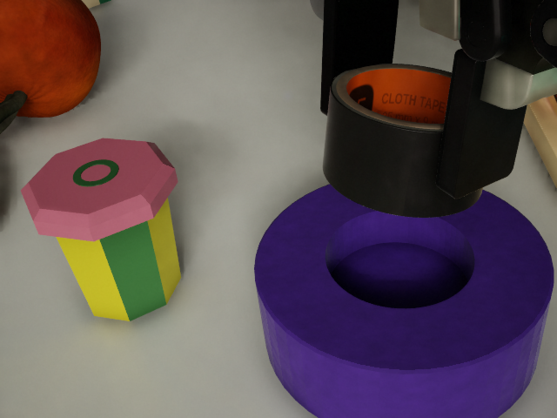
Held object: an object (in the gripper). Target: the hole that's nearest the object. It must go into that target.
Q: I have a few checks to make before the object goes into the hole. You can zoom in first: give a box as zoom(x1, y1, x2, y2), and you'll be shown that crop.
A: zoom(170, 30, 500, 360)
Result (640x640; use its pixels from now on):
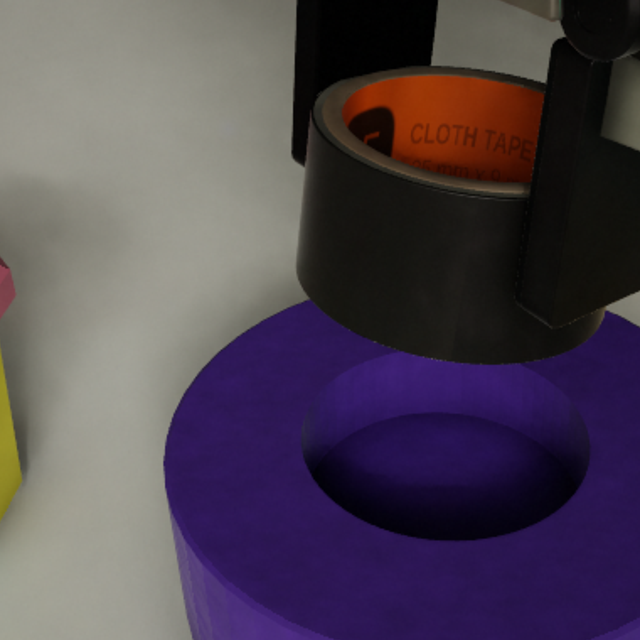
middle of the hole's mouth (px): (442, 436)
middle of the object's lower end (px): (447, 281)
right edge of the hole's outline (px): (591, 440)
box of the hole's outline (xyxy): [301, 348, 589, 541]
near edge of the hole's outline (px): (441, 542)
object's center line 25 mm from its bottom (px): (474, 127)
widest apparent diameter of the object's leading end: 313 px
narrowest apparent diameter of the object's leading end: 148 px
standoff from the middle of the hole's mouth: 31.6 mm
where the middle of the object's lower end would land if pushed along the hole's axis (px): (445, 437)
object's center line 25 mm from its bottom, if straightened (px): (449, 135)
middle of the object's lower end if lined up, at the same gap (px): (445, 281)
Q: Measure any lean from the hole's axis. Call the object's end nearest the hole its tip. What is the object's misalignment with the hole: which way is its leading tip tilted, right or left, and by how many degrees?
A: Left, 8 degrees
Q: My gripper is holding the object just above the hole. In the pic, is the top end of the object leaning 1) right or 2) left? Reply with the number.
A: 1
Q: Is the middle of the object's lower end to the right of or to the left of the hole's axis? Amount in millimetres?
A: right, 0.4 mm
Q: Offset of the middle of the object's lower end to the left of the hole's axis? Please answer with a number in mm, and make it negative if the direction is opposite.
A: -0.4
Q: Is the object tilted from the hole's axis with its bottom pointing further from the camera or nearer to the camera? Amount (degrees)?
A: nearer, 6°
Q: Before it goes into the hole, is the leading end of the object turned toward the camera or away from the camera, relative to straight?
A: toward
